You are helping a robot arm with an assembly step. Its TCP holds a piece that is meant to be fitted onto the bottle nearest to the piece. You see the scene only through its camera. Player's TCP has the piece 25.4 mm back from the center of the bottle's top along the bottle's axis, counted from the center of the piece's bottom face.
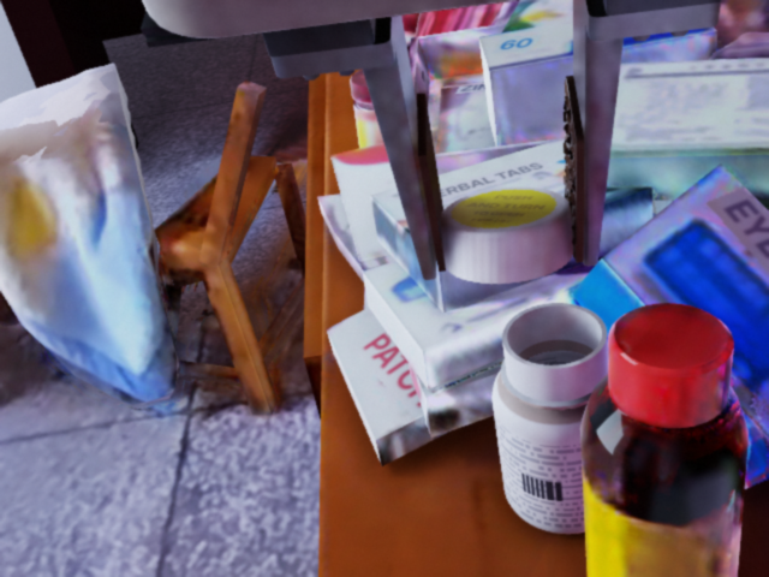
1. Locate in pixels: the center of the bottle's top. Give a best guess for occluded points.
(554, 334)
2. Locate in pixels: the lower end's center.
(508, 255)
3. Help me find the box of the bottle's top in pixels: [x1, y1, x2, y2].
[502, 303, 606, 368]
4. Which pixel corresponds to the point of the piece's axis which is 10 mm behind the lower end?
(505, 224)
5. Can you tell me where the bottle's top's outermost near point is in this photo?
(558, 368)
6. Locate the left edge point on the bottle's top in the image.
(501, 338)
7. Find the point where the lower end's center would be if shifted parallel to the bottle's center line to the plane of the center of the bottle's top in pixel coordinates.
(515, 323)
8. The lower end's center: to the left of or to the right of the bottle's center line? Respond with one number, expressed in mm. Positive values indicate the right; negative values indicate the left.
-11.1
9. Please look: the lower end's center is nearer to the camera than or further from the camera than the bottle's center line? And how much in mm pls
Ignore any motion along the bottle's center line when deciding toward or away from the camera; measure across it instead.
further, 6.6 mm
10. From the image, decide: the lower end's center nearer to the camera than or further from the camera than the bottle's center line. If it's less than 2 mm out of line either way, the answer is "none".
further
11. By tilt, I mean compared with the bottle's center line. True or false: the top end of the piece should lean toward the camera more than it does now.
True
